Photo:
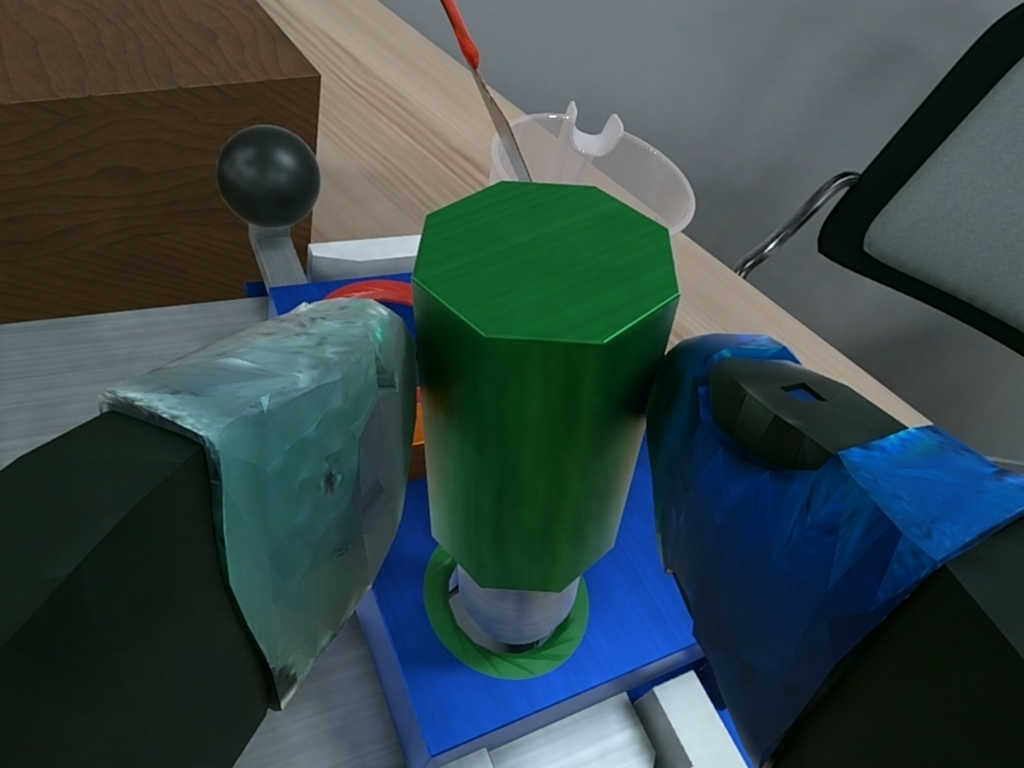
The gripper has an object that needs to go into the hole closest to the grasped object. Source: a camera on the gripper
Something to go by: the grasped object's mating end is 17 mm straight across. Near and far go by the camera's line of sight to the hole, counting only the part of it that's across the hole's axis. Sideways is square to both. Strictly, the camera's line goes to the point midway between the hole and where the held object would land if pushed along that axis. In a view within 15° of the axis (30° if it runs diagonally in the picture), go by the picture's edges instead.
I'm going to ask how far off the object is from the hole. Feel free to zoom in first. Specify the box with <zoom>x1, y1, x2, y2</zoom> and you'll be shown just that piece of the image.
<zoom>300, 208, 860, 768</zoom>
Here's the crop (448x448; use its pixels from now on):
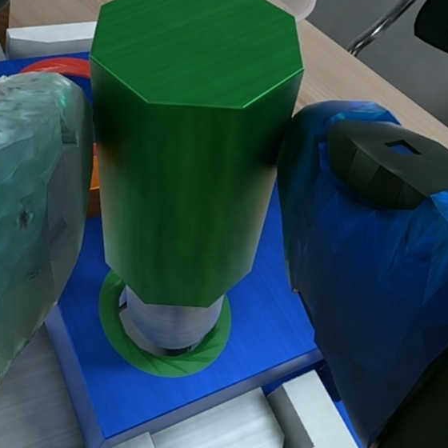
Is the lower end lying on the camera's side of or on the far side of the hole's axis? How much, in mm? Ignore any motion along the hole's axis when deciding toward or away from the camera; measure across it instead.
3.4 mm to the camera's side
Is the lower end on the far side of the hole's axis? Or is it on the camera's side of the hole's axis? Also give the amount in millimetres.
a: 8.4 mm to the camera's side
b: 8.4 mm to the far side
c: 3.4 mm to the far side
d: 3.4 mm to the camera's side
d
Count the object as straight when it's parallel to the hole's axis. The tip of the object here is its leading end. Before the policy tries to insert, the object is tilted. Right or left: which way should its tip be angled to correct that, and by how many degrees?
Left, 12 degrees
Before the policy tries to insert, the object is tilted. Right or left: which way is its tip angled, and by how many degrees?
Right, 12 degrees
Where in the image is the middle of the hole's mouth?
(166, 307)
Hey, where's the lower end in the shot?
(172, 312)
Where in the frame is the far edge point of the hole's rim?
(188, 270)
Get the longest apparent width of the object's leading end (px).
81
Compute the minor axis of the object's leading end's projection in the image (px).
75
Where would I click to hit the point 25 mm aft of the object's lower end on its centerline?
(179, 236)
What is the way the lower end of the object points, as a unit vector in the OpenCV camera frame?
[-0.04, 0.68, 0.73]
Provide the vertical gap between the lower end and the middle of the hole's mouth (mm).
6.1
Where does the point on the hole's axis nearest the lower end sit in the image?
(174, 293)
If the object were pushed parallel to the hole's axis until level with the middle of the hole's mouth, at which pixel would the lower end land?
(164, 325)
